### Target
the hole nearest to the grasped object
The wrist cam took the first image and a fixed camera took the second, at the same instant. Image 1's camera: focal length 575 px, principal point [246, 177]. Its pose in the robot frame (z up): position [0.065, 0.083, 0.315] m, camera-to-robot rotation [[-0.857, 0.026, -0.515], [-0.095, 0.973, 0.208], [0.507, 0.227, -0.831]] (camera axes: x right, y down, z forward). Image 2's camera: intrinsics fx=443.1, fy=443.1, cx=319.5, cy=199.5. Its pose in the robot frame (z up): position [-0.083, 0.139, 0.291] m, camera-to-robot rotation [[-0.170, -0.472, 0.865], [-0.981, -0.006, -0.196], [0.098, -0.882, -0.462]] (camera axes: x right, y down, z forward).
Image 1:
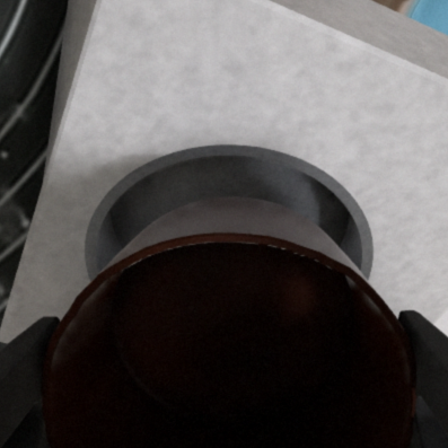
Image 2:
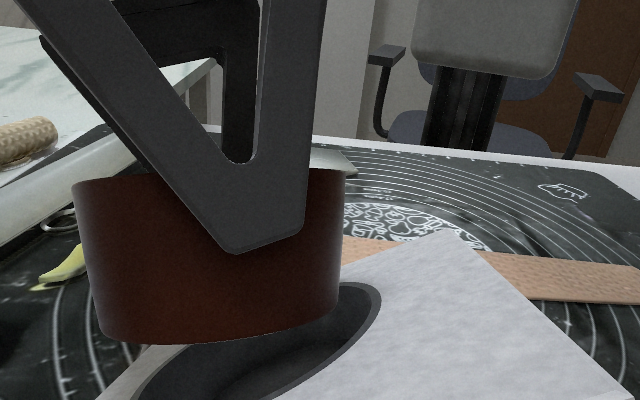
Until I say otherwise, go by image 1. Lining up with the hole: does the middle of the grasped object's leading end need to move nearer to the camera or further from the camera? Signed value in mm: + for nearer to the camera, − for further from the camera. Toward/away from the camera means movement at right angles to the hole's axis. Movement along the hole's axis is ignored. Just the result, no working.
4

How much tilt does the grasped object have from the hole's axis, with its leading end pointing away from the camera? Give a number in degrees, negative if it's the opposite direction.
19

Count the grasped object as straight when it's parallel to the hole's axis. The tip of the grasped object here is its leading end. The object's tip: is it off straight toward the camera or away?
Away, by 19°.

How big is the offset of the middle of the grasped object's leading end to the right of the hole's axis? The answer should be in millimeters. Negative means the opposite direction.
1

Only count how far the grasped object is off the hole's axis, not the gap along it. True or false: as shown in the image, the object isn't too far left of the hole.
True

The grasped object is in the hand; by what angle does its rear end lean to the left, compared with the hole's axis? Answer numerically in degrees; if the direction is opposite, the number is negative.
1

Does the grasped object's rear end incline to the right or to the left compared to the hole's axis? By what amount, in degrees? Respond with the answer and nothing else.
1° left

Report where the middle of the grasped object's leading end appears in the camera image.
[233, 314]

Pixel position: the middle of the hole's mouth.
[229, 266]

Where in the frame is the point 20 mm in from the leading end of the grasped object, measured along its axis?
[231, 368]

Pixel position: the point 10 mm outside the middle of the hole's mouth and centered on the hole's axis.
[229, 298]

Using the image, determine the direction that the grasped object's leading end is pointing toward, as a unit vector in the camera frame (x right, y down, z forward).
[0.00, -0.27, 0.96]

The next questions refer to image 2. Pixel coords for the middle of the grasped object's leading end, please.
[225, 311]

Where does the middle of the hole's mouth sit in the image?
[257, 341]

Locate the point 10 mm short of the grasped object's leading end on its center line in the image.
[223, 270]

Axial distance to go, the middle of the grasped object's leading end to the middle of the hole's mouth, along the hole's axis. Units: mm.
11 mm

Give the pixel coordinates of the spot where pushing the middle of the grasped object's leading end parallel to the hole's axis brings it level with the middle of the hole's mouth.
[242, 350]

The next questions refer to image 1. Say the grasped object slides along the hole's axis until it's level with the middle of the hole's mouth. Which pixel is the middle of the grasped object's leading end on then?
[233, 279]
